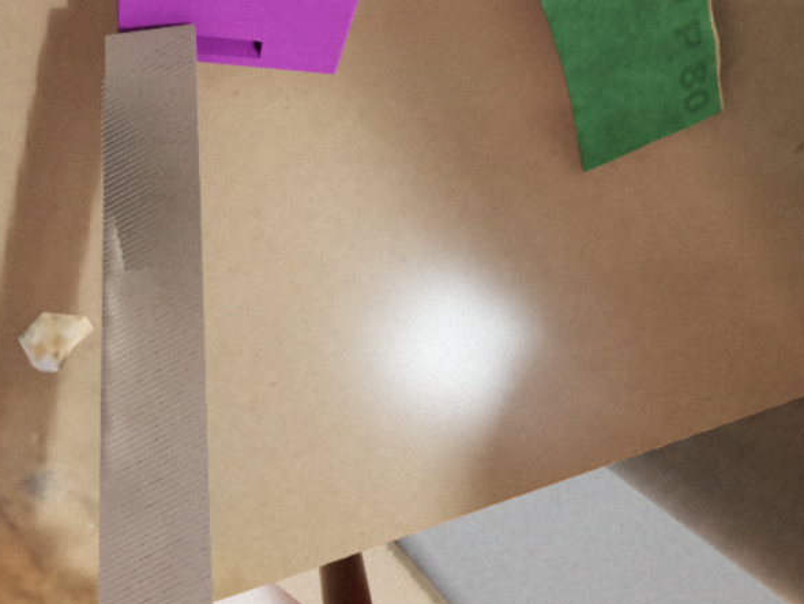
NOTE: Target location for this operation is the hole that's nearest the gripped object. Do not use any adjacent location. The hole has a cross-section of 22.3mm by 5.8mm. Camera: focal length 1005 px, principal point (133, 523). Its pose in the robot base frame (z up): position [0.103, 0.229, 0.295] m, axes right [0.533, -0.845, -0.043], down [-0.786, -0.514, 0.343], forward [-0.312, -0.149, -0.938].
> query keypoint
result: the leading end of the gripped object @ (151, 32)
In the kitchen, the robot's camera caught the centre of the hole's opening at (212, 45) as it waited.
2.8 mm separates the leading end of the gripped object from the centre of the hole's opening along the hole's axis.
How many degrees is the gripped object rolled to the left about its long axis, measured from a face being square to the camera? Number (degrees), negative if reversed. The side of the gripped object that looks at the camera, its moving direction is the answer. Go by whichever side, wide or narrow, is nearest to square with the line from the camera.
6
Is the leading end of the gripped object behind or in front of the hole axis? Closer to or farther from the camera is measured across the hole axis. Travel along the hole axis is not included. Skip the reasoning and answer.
in front
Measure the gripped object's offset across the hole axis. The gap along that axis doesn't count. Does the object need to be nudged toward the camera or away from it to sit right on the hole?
Away from it
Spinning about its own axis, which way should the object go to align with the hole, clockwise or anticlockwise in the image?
It should go clockwise.
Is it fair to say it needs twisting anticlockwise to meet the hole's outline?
No
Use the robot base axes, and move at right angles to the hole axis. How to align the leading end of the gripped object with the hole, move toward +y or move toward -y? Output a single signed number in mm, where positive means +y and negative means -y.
-13.8
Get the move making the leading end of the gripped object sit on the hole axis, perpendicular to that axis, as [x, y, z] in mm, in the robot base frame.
[3.5, -13.8, -4.9]
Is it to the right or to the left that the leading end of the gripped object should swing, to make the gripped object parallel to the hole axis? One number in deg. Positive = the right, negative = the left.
5
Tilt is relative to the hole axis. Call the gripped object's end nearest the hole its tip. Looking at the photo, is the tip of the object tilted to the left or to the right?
To the left.
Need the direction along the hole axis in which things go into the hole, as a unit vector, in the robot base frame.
[0.75, 0.38, -0.55]
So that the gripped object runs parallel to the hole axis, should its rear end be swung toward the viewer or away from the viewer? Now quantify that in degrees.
toward, 1°
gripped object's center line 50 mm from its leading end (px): (151, 241)
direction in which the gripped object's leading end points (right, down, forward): [0.00, -0.98, 0.20]
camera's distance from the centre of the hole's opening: 25.3 cm
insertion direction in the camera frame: [0.10, -0.97, 0.22]
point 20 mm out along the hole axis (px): (204, 123)
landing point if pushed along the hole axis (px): (152, 21)
